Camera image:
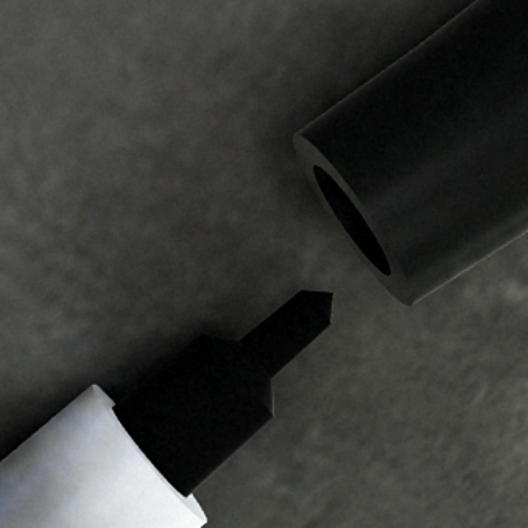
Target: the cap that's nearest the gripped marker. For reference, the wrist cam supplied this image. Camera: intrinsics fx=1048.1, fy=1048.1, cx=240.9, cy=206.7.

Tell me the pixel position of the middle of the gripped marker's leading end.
(333, 292)
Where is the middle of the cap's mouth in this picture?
(351, 220)
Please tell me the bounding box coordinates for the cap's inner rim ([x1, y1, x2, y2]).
[312, 164, 390, 275]
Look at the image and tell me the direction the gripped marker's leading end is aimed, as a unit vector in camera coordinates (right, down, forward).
[0.76, -0.64, 0.12]
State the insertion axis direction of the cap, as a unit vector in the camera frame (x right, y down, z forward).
[0.83, -0.55, 0.08]
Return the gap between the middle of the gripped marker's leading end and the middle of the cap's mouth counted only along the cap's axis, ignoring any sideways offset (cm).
0.34 cm
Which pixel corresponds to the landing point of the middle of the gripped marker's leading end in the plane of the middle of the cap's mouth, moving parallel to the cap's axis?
(364, 271)
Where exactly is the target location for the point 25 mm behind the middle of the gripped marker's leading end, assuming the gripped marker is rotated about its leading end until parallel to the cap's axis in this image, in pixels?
(94, 455)
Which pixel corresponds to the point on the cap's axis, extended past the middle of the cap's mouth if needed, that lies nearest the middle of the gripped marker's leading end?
(316, 243)
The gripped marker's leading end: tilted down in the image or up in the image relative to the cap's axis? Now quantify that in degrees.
Up, 6 deg
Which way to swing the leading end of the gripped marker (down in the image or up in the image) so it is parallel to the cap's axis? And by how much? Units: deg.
Down, 6 deg
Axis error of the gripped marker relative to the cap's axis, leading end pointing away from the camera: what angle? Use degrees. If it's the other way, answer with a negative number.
2
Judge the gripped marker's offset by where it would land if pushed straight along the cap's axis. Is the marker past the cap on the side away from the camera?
Yes
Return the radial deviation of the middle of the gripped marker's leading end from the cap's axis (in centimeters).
1.06 cm
